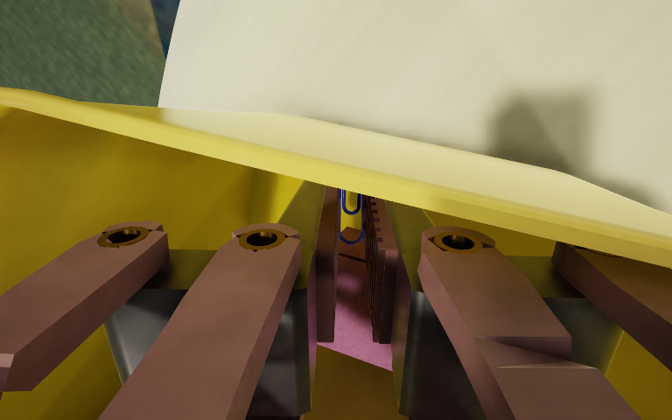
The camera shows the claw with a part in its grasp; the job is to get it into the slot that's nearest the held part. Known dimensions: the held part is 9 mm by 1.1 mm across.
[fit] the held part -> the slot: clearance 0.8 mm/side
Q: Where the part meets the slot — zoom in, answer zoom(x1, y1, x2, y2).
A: zoom(290, 170, 400, 280)
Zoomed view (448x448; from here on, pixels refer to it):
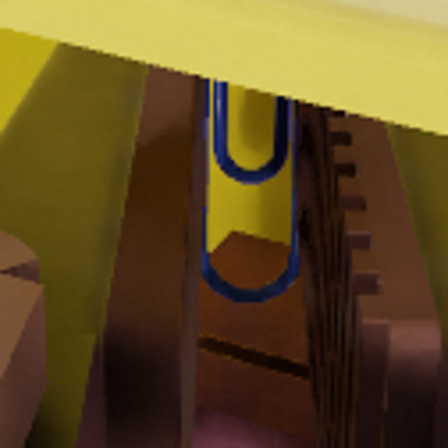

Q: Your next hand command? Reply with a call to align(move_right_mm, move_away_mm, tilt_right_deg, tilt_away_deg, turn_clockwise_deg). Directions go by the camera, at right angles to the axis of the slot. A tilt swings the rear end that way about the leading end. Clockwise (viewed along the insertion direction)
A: align(1.8, 0.4, 10, -11, 11)

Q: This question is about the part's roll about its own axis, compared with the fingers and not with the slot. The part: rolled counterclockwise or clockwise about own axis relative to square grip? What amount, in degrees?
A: 4° clockwise
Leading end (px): (248, 303)
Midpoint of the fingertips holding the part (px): (252, 90)
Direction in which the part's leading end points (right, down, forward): [-0.01, 0.99, 0.10]
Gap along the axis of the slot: 4.6 mm
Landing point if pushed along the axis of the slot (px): (237, 355)
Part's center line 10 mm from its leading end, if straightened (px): (272, 184)
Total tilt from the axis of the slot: 15°
